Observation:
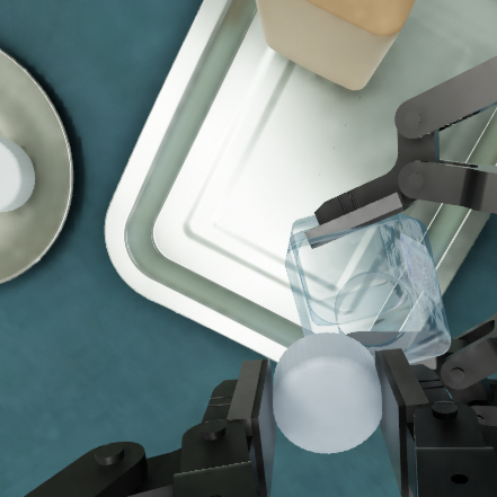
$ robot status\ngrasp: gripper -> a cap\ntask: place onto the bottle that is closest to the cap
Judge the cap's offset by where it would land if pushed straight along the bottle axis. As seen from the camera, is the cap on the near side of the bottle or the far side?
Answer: far
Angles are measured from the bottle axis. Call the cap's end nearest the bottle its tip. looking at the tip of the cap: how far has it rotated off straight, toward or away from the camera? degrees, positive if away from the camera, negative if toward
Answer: -8.5°
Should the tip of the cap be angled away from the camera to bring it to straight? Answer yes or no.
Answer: yes
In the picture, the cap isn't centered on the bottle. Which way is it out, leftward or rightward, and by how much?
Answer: Leftward, 19.2 mm
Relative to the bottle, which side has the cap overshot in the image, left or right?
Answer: Left
